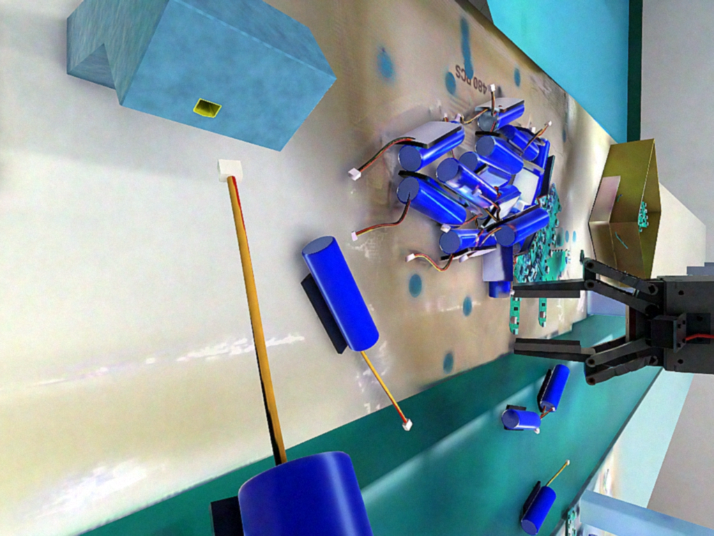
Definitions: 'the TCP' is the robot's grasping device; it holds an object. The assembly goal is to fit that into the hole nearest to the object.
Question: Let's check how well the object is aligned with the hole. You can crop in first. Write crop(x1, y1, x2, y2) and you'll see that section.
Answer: crop(70, 20, 330, 280)
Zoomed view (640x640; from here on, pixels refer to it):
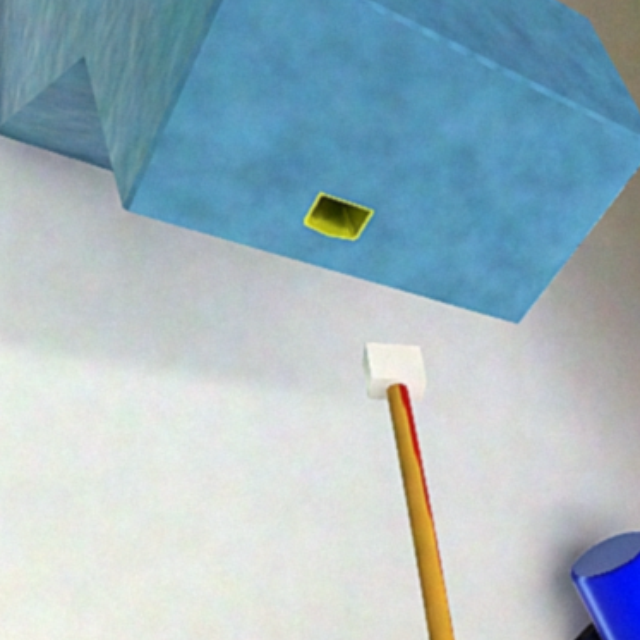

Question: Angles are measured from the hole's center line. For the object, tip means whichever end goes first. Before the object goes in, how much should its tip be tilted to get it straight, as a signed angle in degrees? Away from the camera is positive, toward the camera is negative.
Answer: -8°

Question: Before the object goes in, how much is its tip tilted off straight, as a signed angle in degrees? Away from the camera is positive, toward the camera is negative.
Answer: +8°

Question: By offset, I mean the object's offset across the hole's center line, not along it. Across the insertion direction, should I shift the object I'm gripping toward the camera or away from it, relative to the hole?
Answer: I should shift it away from the camera.

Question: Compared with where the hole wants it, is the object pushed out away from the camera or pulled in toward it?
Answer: Pulled in

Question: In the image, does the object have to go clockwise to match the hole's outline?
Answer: Yes.

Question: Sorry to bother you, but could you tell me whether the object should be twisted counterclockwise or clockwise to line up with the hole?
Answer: Clockwise

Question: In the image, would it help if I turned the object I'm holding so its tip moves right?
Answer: No

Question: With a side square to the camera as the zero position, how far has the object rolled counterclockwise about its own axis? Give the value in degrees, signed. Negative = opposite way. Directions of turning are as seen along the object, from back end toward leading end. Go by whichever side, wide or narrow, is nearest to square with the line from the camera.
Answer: -17
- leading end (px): (390, 355)
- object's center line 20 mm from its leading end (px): (421, 493)
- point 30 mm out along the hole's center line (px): (405, 405)
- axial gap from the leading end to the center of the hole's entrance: 28.1 mm
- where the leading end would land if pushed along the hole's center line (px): (325, 176)
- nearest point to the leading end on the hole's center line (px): (400, 393)
